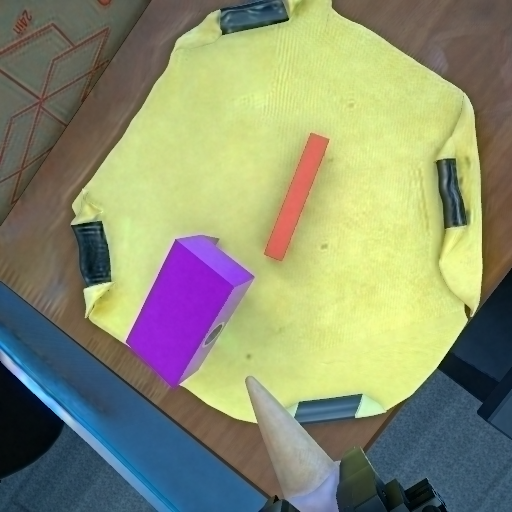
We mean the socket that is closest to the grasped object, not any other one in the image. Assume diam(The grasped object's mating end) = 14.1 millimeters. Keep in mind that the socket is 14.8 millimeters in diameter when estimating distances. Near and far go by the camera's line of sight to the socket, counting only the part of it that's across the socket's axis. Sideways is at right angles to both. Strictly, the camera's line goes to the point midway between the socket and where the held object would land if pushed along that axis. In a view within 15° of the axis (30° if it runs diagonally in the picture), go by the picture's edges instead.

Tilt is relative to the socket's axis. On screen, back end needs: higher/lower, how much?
Higher, 18.4°
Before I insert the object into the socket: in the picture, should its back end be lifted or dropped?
Lifted
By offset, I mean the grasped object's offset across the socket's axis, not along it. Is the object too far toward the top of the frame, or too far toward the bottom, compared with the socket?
Too far toward the bottom
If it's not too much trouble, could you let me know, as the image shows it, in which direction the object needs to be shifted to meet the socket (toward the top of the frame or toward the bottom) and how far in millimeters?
Toward the top of the frame, 5 mm
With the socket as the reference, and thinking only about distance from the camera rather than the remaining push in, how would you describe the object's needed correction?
Further from the camera
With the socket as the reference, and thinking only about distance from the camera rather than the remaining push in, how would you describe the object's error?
Closer to the camera than the target
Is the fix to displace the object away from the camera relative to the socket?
Yes
